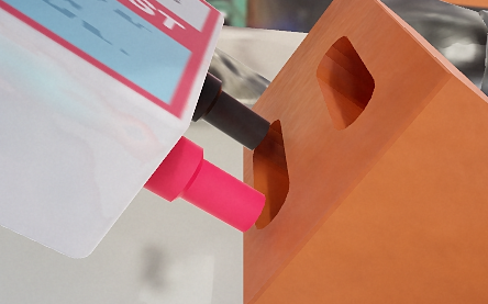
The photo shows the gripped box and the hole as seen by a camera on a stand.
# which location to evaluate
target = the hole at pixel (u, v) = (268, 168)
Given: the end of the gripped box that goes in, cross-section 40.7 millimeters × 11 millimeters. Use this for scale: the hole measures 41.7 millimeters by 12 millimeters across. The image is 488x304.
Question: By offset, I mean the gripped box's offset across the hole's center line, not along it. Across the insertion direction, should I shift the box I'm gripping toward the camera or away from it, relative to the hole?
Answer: I should shift it away from the camera.

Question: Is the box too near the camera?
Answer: Yes

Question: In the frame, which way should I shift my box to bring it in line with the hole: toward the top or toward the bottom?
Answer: top
